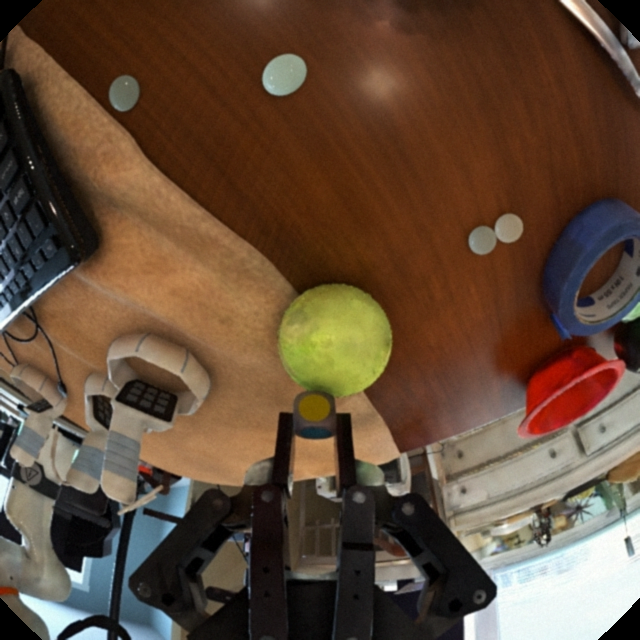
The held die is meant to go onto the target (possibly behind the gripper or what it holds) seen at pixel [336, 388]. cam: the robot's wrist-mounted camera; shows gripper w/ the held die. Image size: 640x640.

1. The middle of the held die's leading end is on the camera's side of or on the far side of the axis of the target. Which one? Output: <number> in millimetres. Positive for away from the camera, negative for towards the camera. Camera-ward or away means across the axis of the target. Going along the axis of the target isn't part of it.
5.3
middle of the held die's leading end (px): (314, 398)
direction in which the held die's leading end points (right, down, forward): [0.00, -0.73, 0.69]
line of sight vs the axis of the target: 57 degrees
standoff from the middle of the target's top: 3.0 mm
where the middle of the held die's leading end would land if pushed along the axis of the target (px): (314, 393)
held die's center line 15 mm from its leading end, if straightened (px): (314, 425)
